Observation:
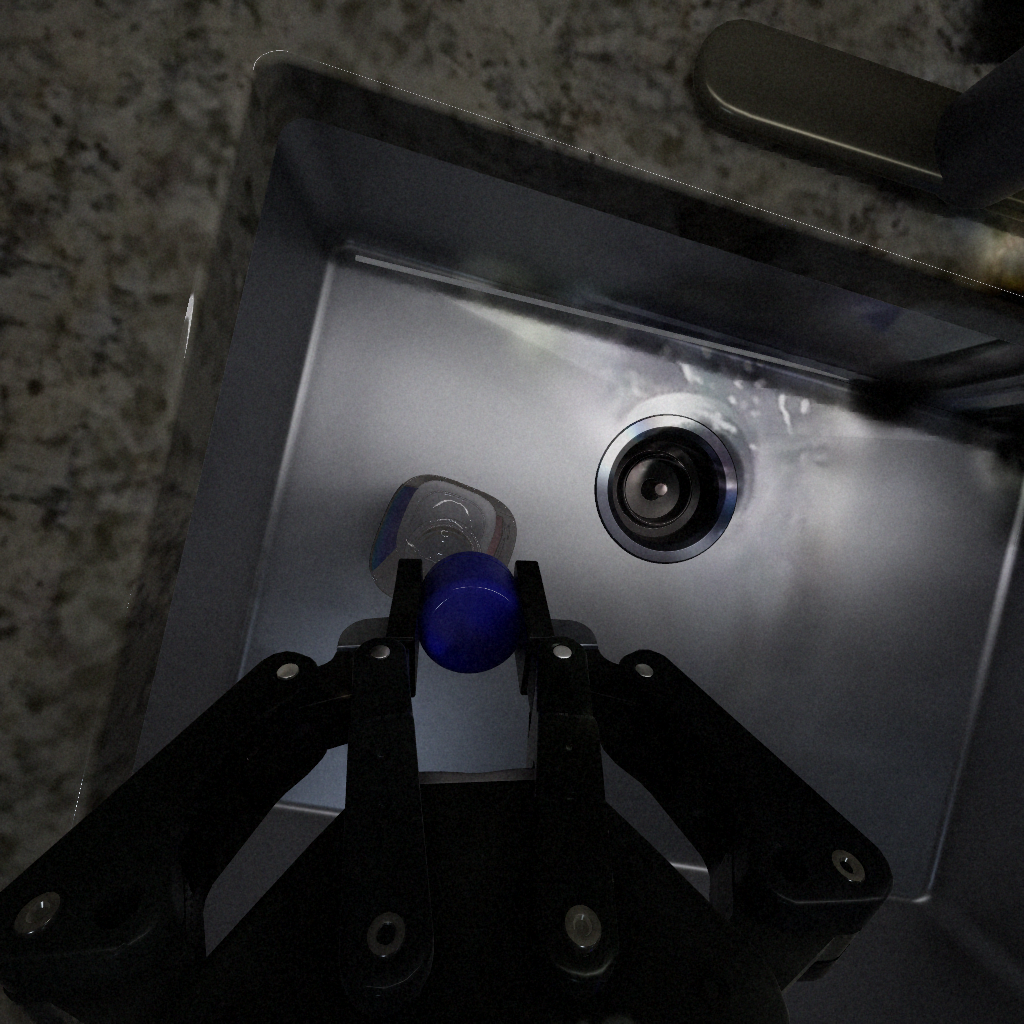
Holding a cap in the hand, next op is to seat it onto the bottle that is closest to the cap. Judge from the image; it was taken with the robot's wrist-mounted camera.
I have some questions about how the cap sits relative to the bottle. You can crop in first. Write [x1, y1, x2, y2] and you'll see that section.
[340, 480, 550, 690]
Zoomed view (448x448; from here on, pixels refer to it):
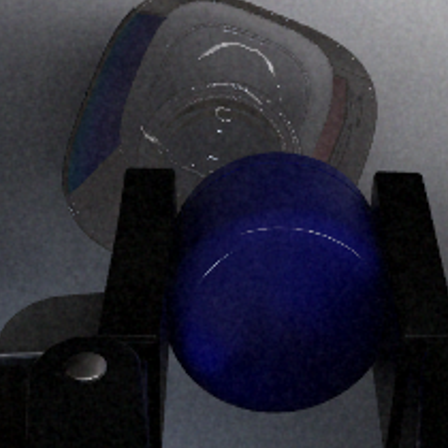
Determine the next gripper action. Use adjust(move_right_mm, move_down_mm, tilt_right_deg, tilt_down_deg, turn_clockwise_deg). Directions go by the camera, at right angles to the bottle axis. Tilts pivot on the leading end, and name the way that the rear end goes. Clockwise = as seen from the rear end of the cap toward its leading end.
adjust(-9.1, -6.5, 0, -15, 0)
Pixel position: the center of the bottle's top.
(218, 177)
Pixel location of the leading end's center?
(275, 247)
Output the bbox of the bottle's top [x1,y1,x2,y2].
[145, 106, 289, 247]
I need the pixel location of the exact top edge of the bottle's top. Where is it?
(217, 105)
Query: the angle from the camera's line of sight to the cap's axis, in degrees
27°
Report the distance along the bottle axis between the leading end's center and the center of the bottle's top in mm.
Hard to tell when looking along the axis: probably 20 to 40 mm. A side view would settle it.
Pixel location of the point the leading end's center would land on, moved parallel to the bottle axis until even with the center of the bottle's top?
(269, 212)
